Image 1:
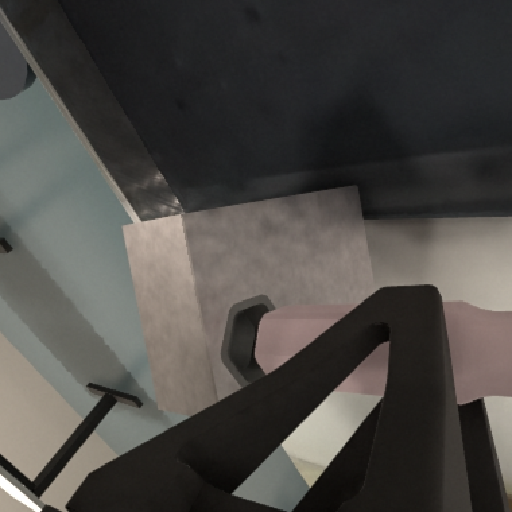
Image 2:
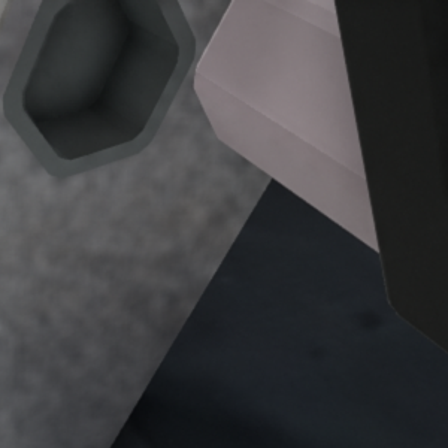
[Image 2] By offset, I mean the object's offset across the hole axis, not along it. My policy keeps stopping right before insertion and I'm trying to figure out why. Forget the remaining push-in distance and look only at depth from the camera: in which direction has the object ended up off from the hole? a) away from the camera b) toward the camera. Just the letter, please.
a
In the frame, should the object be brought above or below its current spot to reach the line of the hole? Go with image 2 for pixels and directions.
Below
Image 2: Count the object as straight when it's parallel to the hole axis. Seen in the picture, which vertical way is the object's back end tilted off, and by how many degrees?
Down, 2°
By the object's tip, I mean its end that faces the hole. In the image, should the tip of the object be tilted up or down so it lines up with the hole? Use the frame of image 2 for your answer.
down
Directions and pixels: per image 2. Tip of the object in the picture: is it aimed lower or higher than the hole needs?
higher
